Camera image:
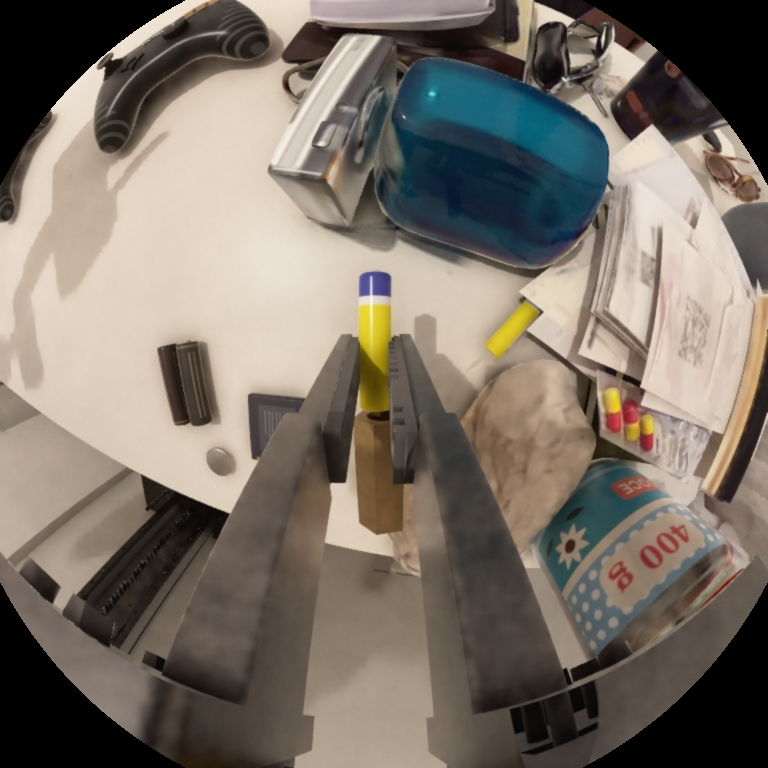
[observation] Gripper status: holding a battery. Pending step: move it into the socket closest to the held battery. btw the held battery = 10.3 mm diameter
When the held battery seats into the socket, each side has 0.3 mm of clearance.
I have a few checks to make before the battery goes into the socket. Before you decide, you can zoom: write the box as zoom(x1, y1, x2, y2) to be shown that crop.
zoom(300, 290, 500, 490)
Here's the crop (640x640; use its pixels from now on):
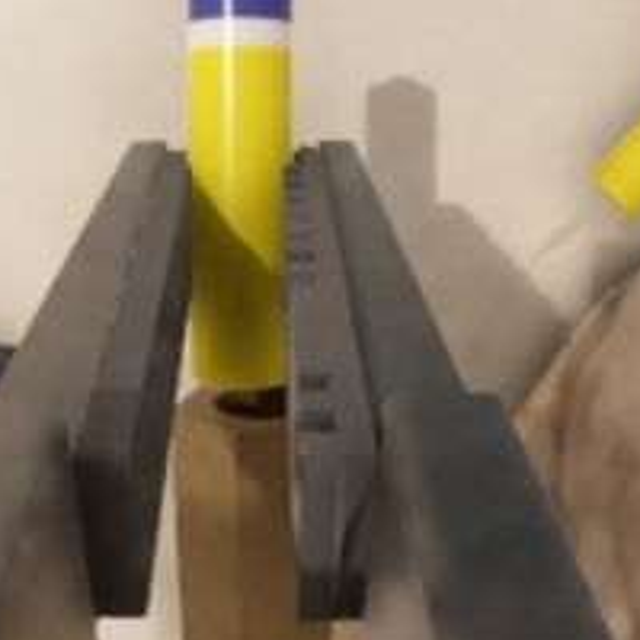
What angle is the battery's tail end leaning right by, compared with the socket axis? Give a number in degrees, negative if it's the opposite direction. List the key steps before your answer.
Leading end at (240, 381)
30 mm back along its center line: (240, 79)
If it were straight, that would be at (235, 78)
The difference has a component of 4.6 px right
At about 10.39 px/mm, that's 4.6 / 10.39 = 0.4 mm
Its tail end leans asin(0.4 / 30) = 1° that way, so its leading end points left
Final answer: 1
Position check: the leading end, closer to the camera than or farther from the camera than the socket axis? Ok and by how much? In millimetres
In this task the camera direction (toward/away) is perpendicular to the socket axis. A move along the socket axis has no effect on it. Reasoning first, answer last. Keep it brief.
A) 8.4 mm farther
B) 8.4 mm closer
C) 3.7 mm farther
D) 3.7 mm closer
Leading end at (240, 381), socket at (264, 401)
Gap along the axis ≈ 3.4 mm
Pushed straight in, it lands at (241, 413)
Its miss has a component of 11.6 px closer to the camera
Scale that way ≈ 3.17 px/mm
Offset = 11.6 / 3.17 = 3.7 mm
Final answer: D
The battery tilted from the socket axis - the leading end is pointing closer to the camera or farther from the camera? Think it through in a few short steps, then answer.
If it were straight, the battery would be seen about 72° from end-on
It's seen about 77° from end-on
Its tail end leans 77 - 72 = 5° farther from the camera, so its leading end points closer to the camera
Final answer: Closer
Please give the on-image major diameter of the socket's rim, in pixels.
104
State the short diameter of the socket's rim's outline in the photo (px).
33
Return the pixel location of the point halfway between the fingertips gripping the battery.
(242, 200)
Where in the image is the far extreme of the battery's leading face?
(240, 370)
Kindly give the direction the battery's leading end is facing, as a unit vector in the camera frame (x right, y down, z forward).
[0.00, 0.99, 0.15]
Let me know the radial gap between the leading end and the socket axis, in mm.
4.4
